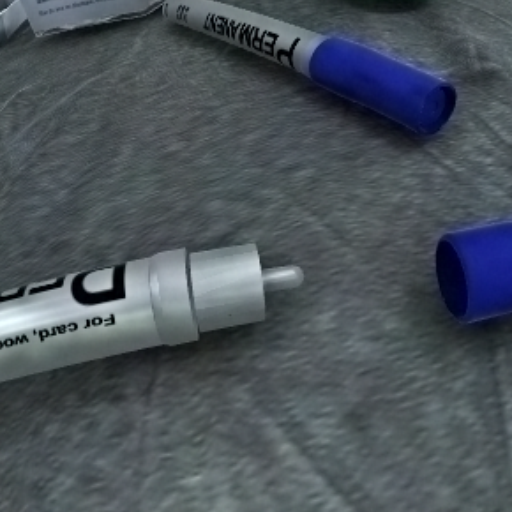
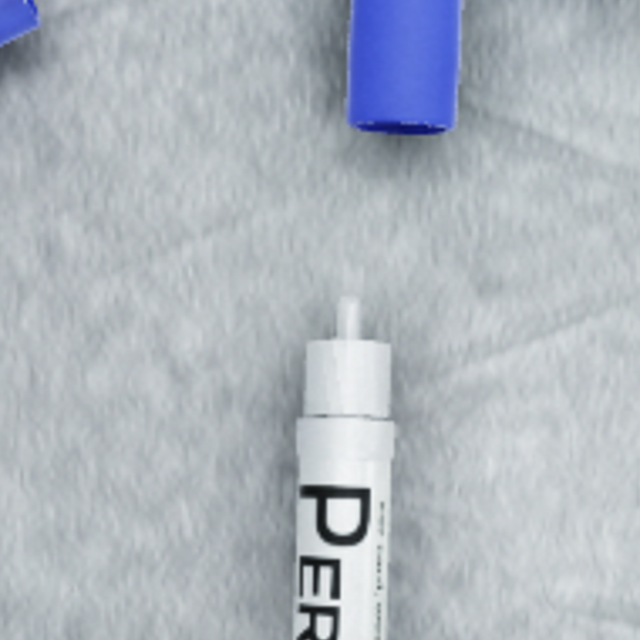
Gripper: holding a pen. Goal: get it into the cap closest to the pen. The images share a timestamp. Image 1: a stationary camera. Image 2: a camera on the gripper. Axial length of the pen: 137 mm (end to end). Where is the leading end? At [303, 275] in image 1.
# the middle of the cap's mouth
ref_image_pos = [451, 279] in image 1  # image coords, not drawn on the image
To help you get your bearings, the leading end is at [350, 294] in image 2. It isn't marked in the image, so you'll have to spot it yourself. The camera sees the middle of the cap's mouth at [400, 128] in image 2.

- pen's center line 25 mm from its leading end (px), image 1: [158, 300]
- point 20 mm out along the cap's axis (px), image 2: [393, 263]
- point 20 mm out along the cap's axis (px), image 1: [341, 306]
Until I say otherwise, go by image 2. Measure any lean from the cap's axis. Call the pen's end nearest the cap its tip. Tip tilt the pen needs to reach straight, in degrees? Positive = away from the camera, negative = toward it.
-9°
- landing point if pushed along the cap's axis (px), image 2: [357, 124]
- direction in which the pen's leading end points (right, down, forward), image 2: [0.03, -1.00, -0.04]
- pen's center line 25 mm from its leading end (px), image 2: [345, 458]
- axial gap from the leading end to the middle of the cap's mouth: 25 mm
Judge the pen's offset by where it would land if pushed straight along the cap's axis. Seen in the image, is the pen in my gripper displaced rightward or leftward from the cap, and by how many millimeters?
Leftward, 6 mm
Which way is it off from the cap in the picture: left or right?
Left
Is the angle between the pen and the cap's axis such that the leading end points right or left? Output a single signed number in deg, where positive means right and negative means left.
-1
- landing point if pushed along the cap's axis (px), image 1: [439, 244]
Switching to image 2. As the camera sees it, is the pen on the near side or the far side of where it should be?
the near side
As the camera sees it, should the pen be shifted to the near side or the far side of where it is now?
the far side
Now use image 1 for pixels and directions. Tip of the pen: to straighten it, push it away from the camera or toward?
Toward
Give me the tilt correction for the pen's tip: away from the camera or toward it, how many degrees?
Toward the camera, 7°
